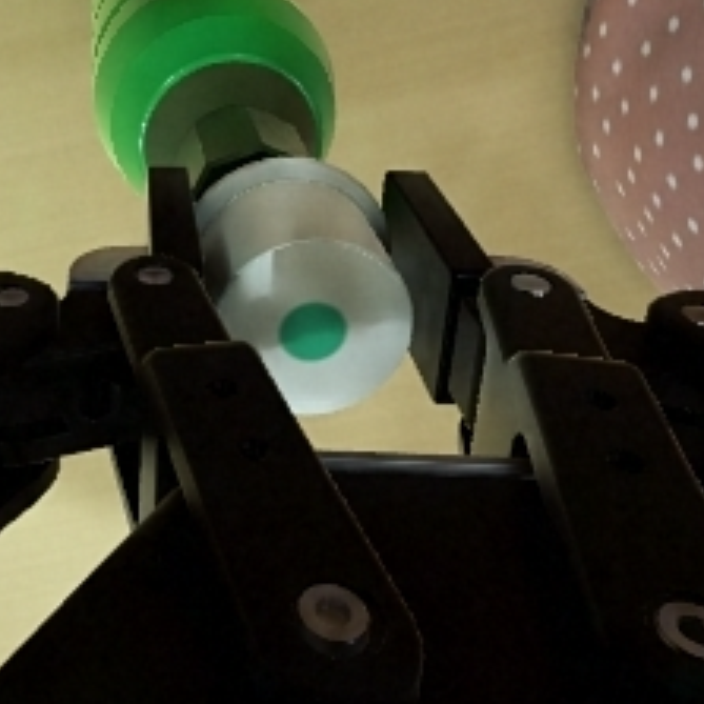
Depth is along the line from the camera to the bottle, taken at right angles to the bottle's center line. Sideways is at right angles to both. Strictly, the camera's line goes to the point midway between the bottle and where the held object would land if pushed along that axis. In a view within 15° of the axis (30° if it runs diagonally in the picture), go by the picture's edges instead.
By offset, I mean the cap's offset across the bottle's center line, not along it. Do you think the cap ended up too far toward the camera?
Yes
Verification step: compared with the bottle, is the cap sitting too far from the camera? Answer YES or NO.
NO
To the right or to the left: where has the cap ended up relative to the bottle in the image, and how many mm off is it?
To the right, 2 mm
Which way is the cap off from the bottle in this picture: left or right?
right
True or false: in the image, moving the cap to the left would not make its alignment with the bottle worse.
True
